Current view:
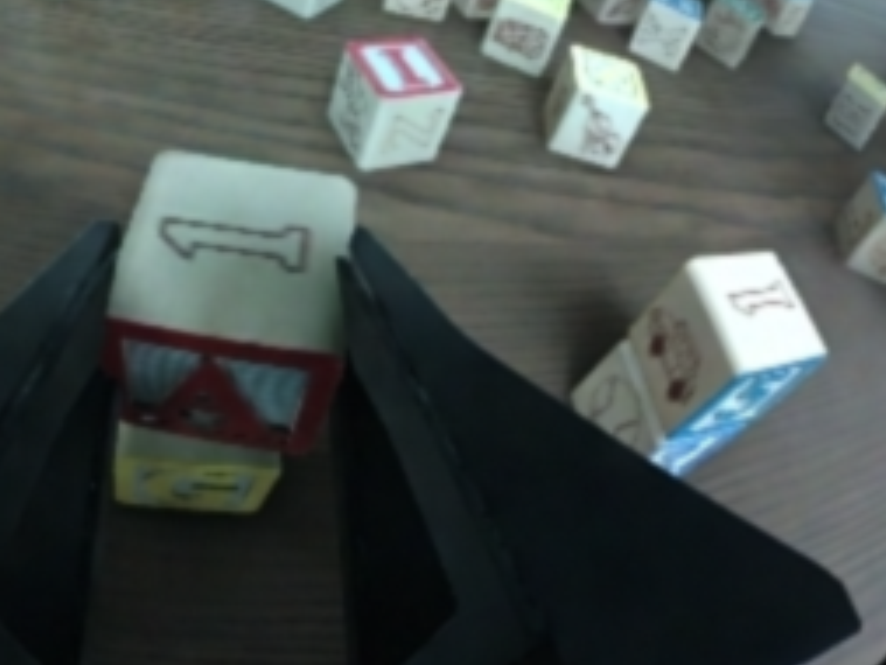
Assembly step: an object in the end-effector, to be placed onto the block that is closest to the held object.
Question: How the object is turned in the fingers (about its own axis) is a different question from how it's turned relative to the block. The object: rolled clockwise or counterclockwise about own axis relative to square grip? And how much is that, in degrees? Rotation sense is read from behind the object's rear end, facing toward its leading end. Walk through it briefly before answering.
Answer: Across its leading end, its midline runs from (137, 341) to (316, 372)
Square in the fingers, that would run from (134, 353) to (316, 360)
So it's rolled about 9° clockwise
So: Clockwise, 9 degrees
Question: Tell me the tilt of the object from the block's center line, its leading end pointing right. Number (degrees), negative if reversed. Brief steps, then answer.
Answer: Leading end at (226, 358)
30 mm back along its center line: (239, 240)
If it were straight, that would be at (256, 246)
The difference has a component of 18.0 px left
At about 7.9 px/mm, that's 18.0 / 7.9 = 2.3 mm
Its rear end leans asin(2.3 / 30) = 4° that way, so its leading end points right
So: +4
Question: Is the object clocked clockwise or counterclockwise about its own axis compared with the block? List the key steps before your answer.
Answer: Across its leading end, its midline runs from (137, 341) to (316, 372)
Matched to the block, that would run from (134, 353) to (316, 360)
So it's rolled about 9° clockwise
So: Clockwise
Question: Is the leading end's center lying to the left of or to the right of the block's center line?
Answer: Right
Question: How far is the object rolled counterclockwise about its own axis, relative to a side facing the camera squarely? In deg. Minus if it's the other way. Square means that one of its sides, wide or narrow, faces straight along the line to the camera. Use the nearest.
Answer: -5
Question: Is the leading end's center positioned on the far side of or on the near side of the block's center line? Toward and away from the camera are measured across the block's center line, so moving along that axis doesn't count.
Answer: Near side
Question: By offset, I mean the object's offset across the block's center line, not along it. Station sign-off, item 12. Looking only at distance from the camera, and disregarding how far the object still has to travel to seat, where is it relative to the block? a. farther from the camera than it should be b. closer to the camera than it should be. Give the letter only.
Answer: b
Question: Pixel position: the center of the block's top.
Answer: (202, 392)
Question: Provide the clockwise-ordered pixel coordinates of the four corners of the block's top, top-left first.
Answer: (133, 318), (276, 331), (280, 469), (116, 457)
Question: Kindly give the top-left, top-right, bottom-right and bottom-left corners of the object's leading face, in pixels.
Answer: (159, 271), (324, 298), (306, 456), (112, 421)
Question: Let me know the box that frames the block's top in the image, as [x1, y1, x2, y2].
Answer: [116, 318, 280, 469]
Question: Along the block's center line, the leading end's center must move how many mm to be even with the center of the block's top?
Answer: 23.7 mm
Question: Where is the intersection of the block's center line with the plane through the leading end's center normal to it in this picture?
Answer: (217, 330)
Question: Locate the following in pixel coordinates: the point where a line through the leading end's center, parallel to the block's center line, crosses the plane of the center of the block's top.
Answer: (209, 417)
